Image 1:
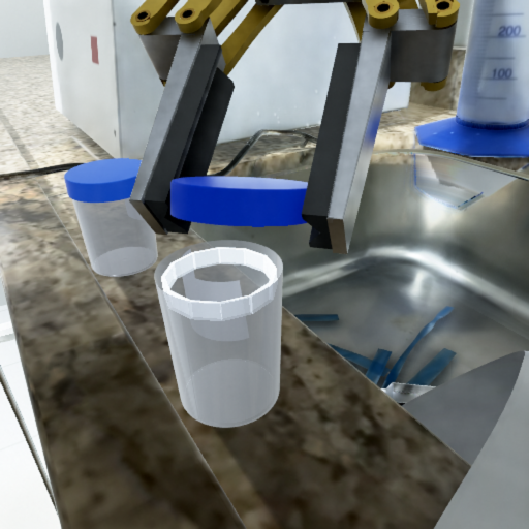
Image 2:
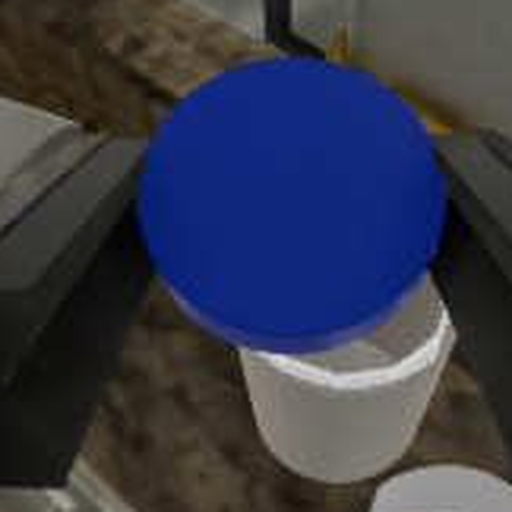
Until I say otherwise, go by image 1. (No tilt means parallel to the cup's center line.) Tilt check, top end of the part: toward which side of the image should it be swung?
Left
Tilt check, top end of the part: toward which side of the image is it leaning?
Right
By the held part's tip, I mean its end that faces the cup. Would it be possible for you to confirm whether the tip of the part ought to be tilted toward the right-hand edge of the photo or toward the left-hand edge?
It ought to be tilted toward the right-hand edge.
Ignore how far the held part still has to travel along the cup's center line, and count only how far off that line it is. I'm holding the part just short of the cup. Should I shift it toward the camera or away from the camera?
I should shift it away from the camera.
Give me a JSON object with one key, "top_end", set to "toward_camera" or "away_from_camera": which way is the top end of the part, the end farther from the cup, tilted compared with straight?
{"top_end": "away_from_camera"}
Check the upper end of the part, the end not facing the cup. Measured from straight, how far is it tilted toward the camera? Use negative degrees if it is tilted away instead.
-14°
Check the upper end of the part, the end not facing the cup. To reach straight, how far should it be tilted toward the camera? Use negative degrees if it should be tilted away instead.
14°
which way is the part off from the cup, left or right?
right
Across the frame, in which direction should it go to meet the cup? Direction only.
left
